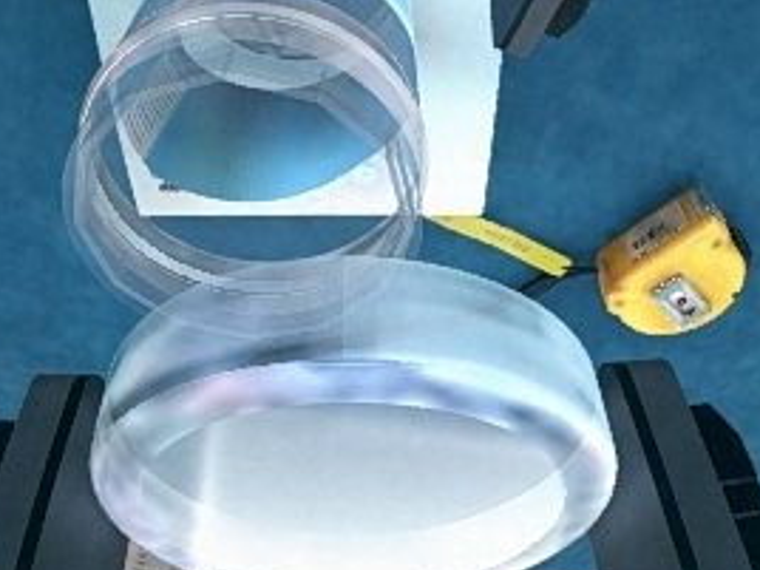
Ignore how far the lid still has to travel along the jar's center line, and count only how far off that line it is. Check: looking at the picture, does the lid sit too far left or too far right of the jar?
Too far right
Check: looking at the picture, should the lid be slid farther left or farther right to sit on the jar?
Farther left
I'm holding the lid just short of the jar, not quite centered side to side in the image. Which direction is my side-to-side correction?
Leftward.
